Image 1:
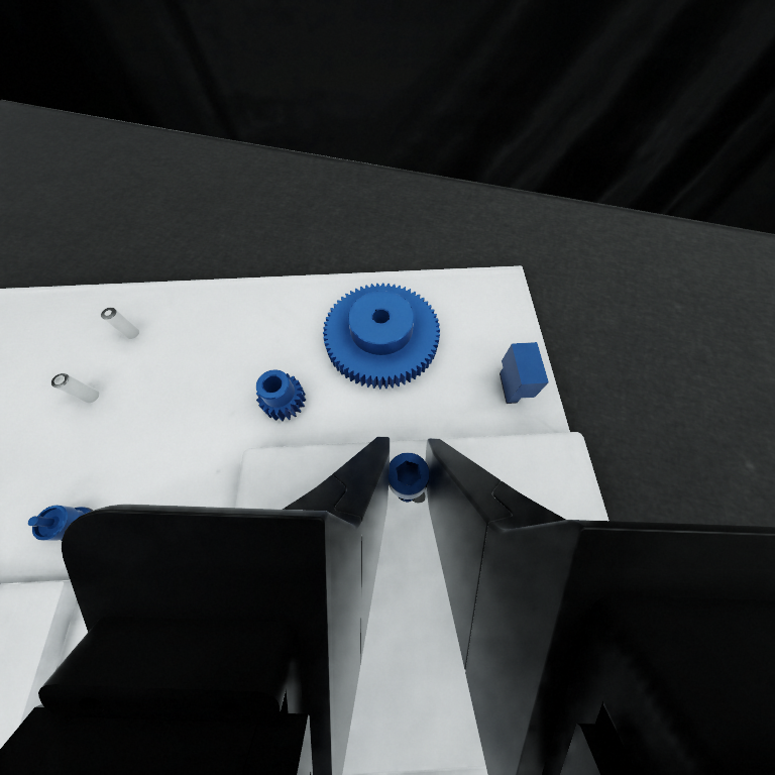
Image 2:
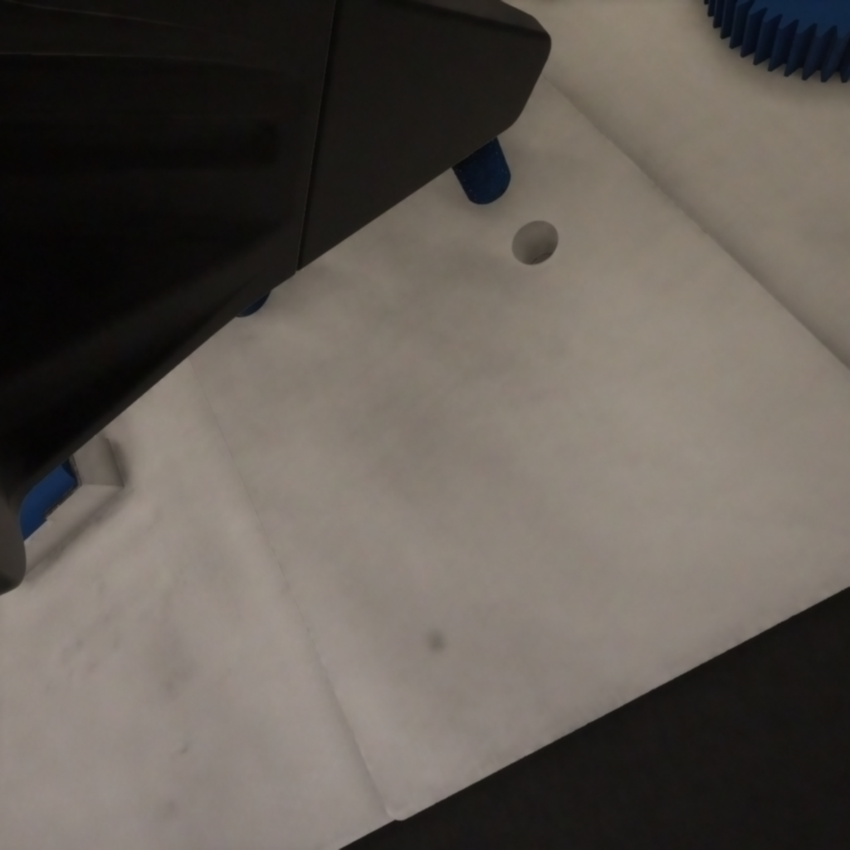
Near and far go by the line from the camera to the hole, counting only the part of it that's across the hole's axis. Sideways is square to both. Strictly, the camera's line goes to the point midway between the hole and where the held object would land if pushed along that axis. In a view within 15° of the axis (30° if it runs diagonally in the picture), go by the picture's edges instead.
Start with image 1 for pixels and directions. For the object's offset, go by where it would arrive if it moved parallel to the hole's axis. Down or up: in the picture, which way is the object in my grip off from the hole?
down
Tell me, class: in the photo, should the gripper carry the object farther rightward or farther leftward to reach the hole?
It should carry it farther rightward.
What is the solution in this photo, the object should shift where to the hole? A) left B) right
B
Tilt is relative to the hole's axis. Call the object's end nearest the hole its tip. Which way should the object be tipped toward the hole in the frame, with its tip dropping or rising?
rising
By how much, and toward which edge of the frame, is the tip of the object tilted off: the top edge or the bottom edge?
2° toward the bottom edge
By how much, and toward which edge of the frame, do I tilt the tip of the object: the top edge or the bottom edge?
2° toward the top edge
